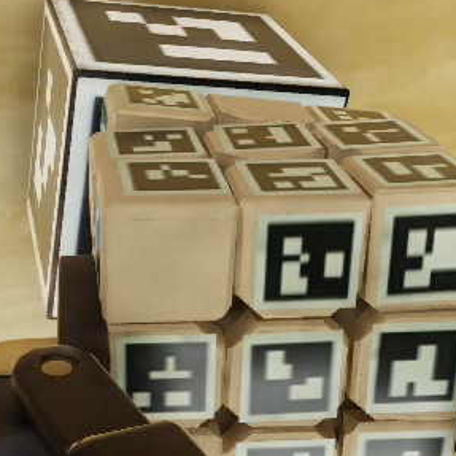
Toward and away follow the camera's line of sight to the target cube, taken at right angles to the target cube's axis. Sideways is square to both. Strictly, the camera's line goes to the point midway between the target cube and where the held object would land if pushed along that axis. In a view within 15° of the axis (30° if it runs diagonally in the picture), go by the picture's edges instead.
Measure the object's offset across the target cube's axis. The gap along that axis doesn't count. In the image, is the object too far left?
No

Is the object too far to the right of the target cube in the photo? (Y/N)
Y

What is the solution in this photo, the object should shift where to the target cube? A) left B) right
A

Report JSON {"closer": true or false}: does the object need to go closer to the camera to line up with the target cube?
{"closer": true}

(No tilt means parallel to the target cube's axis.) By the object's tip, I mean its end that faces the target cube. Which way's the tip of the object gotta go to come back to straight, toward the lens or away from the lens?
Toward

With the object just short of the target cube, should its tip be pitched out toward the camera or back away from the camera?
Out toward the camera

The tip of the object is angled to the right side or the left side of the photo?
It is angled to the right side.
